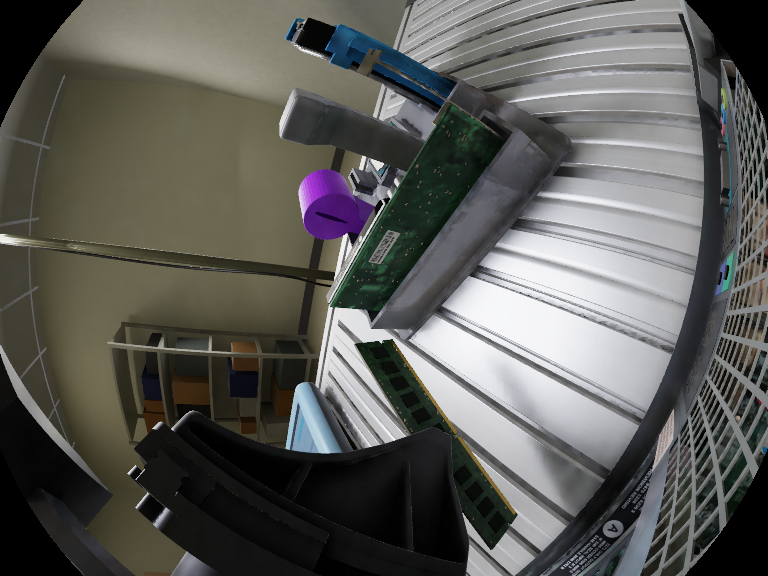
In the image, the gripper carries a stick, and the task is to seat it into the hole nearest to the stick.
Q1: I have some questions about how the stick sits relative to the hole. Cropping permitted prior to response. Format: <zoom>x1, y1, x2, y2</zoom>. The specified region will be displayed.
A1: <zoom>70, 120, 500, 550</zoom>
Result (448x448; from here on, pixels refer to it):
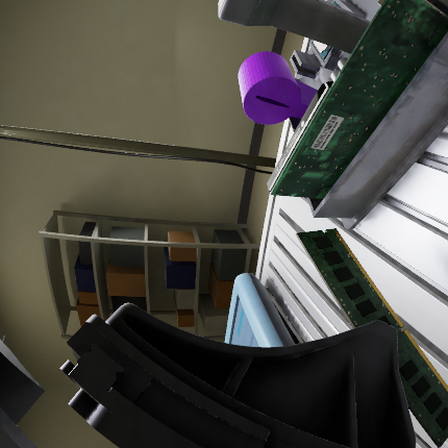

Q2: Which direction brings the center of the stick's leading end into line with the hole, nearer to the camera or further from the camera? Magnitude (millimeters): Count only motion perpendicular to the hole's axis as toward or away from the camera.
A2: nearer, 0.3 mm

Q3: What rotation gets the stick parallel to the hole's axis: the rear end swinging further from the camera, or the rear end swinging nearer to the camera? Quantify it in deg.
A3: nearer, 2°

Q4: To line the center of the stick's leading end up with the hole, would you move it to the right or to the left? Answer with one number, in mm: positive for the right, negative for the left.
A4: -0.8

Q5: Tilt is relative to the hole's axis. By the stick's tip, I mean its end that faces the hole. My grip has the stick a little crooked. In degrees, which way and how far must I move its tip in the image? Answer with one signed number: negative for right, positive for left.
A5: -12°

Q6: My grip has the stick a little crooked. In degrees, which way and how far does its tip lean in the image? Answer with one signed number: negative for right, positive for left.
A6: 12°
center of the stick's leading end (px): x=316, y=231
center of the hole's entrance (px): x=272, y=102
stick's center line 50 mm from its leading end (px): x=364, y=303
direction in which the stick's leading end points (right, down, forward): [-0.50, -0.68, 0.54]
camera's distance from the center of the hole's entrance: 25.7 cm
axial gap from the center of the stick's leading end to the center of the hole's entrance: 127.3 mm
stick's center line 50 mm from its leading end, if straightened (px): x=346, y=312
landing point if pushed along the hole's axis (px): x=273, y=102
